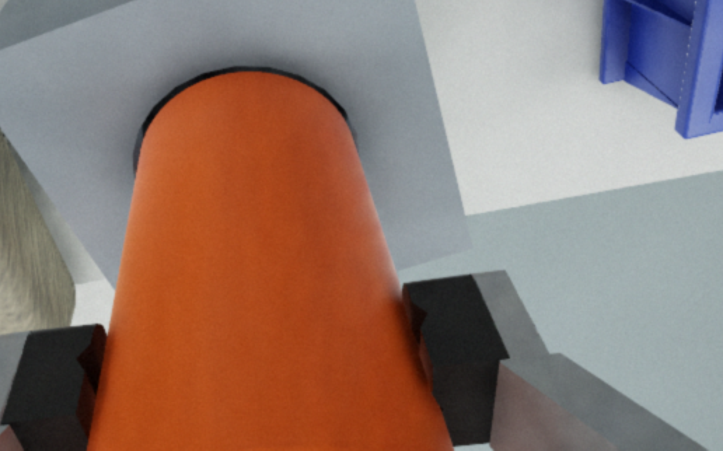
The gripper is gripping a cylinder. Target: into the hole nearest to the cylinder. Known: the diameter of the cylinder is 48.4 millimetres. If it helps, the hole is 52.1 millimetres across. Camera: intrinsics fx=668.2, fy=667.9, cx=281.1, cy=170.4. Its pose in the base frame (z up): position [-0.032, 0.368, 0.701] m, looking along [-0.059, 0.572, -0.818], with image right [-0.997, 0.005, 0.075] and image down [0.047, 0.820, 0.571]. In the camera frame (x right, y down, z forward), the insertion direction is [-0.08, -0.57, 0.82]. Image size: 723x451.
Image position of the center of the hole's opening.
(248, 168)

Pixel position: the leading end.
(248, 167)

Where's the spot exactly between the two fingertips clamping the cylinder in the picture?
(257, 324)

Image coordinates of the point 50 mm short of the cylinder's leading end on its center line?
(260, 336)

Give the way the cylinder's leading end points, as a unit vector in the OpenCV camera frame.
[-0.08, -0.56, 0.83]

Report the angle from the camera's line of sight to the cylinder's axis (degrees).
34°

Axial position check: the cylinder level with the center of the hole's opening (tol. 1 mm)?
No

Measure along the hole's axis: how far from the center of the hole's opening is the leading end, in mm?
3.6 mm

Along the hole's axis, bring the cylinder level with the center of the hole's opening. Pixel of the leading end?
(248, 159)

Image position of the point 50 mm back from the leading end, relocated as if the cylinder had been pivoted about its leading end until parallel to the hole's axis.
(259, 340)

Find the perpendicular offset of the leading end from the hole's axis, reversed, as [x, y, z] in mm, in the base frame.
[0.2, 2.8, 0.0]

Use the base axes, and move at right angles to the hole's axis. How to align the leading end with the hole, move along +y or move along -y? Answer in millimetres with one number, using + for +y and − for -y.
2.8

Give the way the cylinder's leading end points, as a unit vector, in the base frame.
[0.00, 0.02, -1.00]

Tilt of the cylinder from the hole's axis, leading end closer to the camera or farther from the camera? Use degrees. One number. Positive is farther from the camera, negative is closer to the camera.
1

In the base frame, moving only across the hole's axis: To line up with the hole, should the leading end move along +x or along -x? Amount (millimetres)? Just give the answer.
+x, 0.2 mm

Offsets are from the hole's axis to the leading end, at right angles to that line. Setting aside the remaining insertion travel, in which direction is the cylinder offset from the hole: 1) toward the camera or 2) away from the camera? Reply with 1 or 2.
1

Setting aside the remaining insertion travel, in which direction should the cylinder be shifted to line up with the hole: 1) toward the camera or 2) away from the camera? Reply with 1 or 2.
2

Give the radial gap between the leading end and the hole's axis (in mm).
2.8 mm

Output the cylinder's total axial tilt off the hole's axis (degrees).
1°
